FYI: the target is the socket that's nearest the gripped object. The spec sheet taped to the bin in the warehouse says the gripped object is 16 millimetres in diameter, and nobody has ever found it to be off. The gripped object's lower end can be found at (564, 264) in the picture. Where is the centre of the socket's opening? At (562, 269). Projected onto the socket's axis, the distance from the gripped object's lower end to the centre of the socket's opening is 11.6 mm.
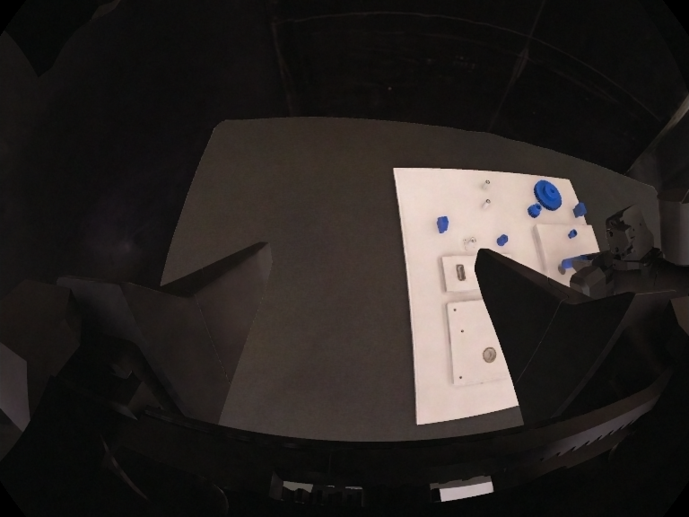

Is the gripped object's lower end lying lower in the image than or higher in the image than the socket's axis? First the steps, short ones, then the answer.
Leading end at (564, 264), socket at (562, 269)
Gap along the axis ≈ 11.6 mm
Pushed straight in, it lands at (560, 266)
Its miss has a component of 3.3 px toward the top of the picture
Scale that way ≈ 0.61 px/mm
Offset = 3.3 / 0.61 = 5.4 mm
Answer: higher
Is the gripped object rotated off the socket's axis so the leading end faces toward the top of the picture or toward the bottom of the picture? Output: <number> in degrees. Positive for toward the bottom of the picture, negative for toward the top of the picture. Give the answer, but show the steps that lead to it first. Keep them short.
Leading end at (564, 264)
10 mm back along its center line: (568, 263)
If it were straight, that would be at (568, 261)
The difference has a component of 1.3 px toward the bottom of the picture
At about 0.63 px/mm, that's 1.3 / 0.63 = 2.1 mm
Its tail end leans asin(2.1 / 10) = 12° that way, so its leading end points toward the top of the picture
Answer: -12
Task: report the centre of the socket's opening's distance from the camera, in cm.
50.1 cm
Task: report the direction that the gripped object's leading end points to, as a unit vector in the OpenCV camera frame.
[0.05, 0.13, 0.99]
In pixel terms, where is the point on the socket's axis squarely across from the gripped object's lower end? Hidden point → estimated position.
(566, 267)
